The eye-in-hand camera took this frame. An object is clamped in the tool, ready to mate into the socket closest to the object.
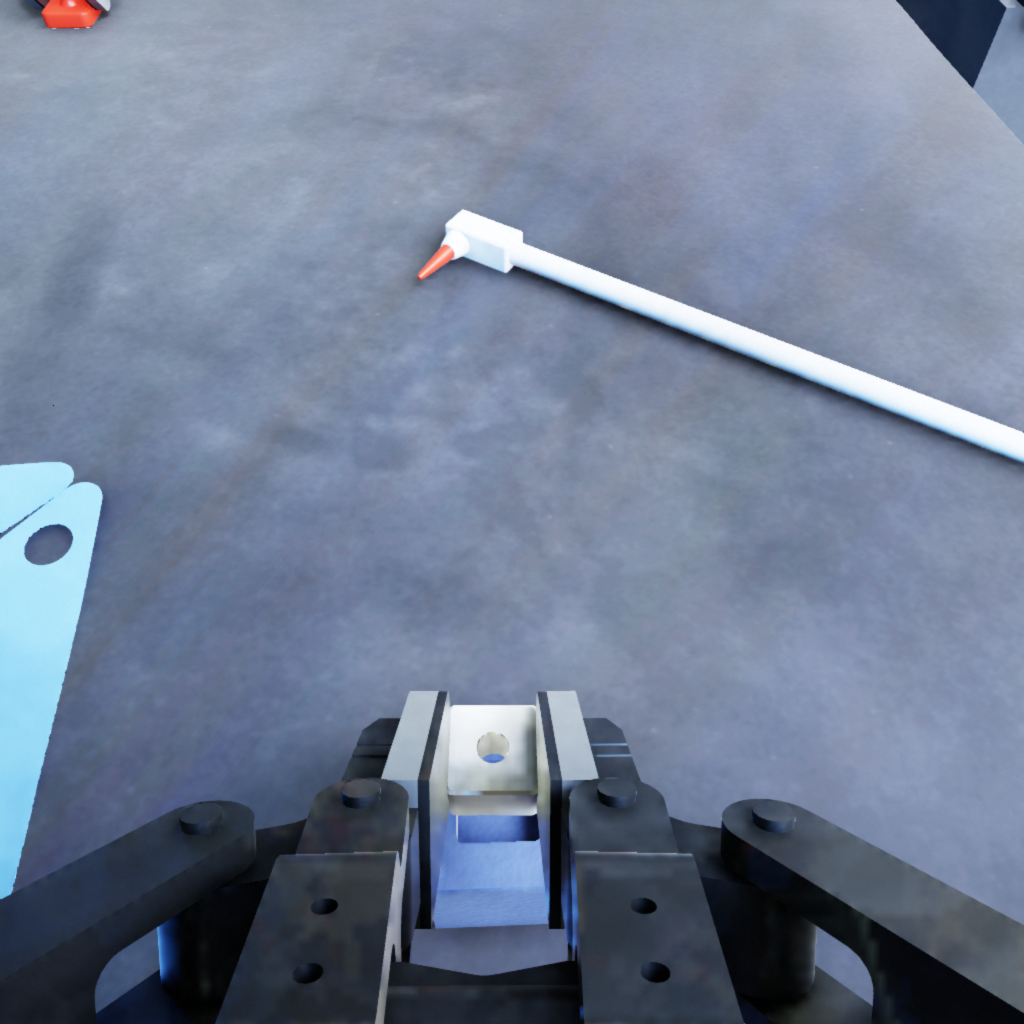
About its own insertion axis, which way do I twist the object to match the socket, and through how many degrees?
Counterclockwise, through 2 degrees.
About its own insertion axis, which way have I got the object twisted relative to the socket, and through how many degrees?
Clockwise, through 2 degrees.
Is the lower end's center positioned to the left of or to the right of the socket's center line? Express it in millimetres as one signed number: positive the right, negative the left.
-0.5
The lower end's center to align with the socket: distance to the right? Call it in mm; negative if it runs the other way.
0.5
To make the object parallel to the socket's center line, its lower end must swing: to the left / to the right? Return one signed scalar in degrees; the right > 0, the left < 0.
0
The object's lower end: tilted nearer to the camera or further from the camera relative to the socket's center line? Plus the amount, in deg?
Further, 1°
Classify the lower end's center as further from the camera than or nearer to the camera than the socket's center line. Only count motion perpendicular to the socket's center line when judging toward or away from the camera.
Nearer
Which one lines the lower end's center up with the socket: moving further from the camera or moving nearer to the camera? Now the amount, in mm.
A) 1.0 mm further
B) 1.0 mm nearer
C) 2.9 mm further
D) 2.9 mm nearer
C
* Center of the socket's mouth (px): x=497, y=799
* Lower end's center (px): x=494, y=771
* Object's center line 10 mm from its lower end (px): x=493, y=751
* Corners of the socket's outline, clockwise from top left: x=456, y=761, x=536, y=758, x=541, y=840, x=456, y=843
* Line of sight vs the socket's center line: 20°
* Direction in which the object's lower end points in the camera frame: [0.00, 0.60, 0.80]
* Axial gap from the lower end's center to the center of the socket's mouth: 23.2 mm
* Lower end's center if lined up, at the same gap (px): x=496, y=756
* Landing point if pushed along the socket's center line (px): x=495, y=814
